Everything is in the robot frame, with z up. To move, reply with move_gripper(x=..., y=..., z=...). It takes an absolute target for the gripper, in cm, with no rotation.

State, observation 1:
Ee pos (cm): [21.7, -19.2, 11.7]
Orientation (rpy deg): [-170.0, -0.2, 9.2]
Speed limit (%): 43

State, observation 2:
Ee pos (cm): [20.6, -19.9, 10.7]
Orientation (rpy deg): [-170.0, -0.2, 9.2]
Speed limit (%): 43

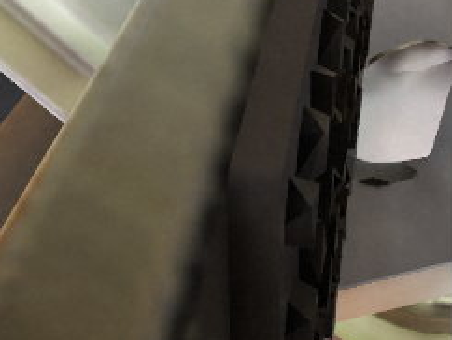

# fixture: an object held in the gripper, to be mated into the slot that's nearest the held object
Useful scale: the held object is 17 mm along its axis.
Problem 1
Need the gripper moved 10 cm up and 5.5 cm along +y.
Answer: move_gripper(x=20.6, y=-14.4, z=20.7)
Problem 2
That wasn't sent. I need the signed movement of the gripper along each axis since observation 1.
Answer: [-1.1, -0.7, -1.0]
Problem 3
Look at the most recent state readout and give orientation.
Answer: [-170.0, -0.2, 9.2]
